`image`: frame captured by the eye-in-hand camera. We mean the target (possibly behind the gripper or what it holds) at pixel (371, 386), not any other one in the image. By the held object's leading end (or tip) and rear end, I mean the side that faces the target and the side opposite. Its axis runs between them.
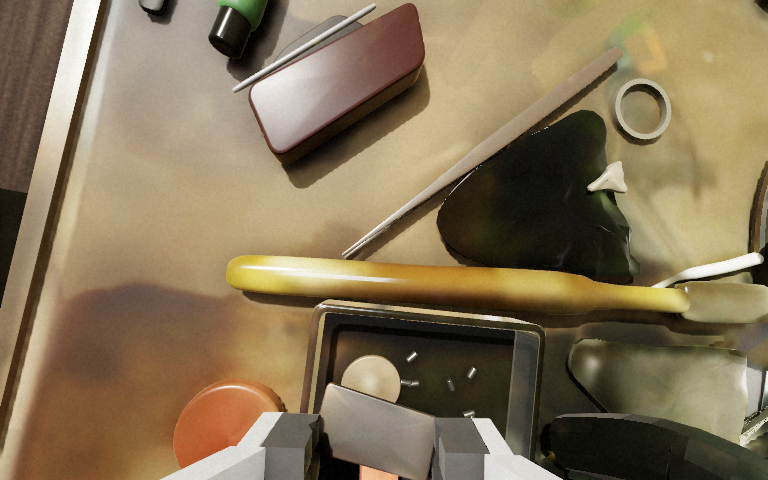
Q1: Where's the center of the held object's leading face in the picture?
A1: (376, 429)
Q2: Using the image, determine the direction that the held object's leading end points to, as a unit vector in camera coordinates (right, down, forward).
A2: [-0.01, 0.28, 0.96]
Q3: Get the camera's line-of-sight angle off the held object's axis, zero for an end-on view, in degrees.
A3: 16°
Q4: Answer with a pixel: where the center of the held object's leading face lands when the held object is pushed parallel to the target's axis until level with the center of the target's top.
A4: (371, 392)
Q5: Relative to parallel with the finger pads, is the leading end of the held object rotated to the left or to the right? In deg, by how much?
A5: Unclear from this view: somewhere between 24° left and 7° right. I'd look again from closer, or from another side.
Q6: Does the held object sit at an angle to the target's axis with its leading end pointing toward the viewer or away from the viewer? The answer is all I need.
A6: Away
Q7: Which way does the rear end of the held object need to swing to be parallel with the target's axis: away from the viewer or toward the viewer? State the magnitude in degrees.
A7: Away, 15°
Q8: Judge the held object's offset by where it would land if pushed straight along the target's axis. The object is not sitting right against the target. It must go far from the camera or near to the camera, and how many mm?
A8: Near to the camera, by 2.0 mm.
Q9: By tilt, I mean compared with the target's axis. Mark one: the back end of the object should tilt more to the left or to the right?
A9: right
